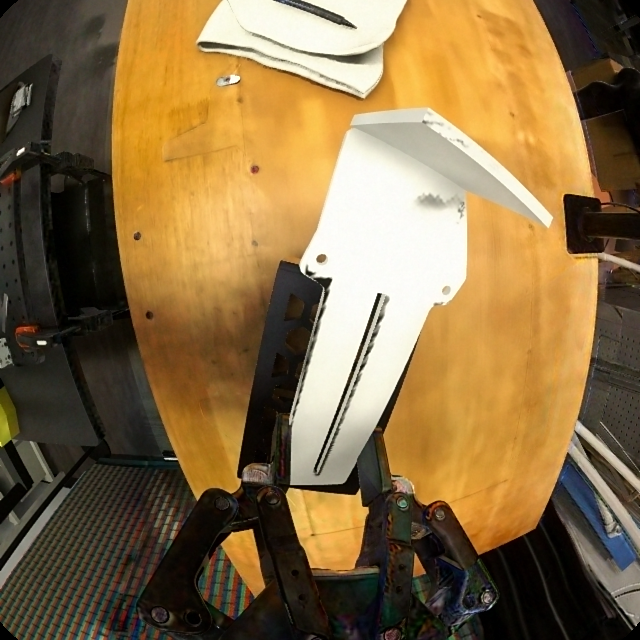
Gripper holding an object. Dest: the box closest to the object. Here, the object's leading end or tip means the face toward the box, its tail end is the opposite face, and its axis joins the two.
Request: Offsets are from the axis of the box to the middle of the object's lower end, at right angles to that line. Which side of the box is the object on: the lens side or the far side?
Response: the lens side

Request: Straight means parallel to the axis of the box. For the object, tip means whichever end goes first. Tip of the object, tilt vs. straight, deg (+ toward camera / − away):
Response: 14°

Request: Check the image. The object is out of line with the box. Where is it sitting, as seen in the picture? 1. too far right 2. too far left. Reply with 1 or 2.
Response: 1

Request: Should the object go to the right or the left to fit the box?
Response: It should go to the left.
